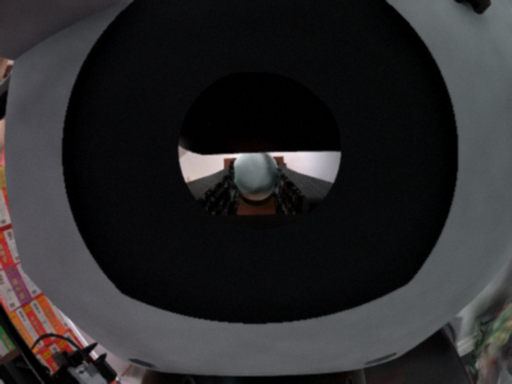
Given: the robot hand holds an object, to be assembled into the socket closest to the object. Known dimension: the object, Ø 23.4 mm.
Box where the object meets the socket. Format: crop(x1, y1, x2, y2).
crop(200, 130, 300, 230)
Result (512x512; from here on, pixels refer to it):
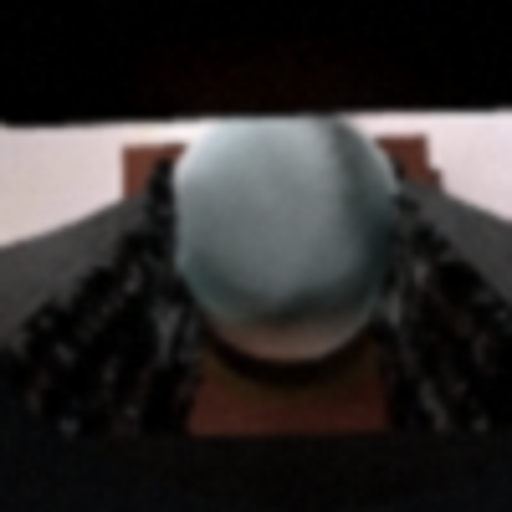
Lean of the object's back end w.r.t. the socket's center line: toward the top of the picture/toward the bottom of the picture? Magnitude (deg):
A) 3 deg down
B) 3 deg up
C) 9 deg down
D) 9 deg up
B
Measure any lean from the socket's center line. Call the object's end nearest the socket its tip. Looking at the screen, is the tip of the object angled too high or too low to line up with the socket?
Too low
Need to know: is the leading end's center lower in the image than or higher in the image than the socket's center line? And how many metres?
Higher, 0.002 m
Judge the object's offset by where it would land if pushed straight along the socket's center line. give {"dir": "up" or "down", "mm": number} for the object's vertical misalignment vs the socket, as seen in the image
{"dir": "up", "mm": 2}
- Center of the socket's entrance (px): (289, 287)
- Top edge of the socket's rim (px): (289, 187)
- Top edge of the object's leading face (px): (287, 168)
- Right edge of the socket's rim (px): (391, 287)
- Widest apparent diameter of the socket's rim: 204 px
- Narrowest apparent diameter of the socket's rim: 200 px
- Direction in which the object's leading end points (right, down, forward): [0.02, 0.17, 0.99]
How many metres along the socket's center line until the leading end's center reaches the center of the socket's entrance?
Hard to tell when looking along the axis: probably 0.000 to 0.012 m. A look from the side would help.
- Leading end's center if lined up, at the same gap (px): (289, 279)
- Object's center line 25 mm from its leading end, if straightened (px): (287, 221)
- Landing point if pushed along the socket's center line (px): (286, 271)
